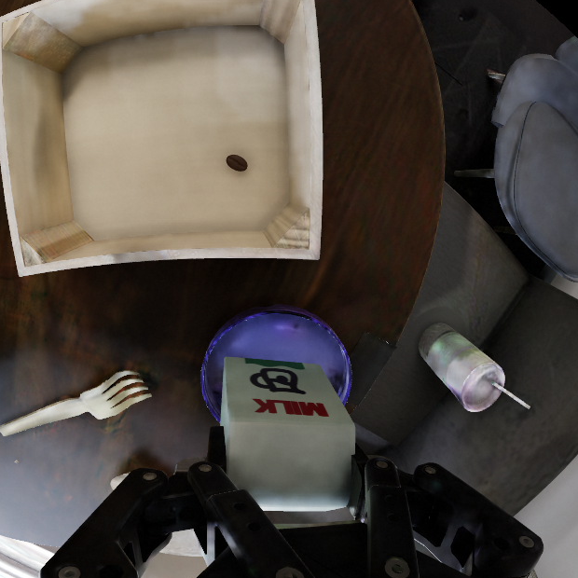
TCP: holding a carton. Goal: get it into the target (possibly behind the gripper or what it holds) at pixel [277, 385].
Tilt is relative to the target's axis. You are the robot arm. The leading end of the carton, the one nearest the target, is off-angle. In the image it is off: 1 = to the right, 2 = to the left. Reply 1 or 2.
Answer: 2
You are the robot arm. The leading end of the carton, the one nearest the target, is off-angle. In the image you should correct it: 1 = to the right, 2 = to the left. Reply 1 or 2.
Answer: 1
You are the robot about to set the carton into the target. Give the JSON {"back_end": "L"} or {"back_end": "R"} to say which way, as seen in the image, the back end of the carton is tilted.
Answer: {"back_end": "R"}
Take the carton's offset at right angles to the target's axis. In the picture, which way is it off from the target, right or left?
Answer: left
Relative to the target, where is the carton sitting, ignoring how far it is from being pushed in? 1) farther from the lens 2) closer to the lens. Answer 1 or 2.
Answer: 2
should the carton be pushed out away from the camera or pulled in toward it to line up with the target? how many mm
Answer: pushed out away from the camera, 6.4 mm
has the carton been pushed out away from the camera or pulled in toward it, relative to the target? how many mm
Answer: pulled in toward the camera, 6.4 mm
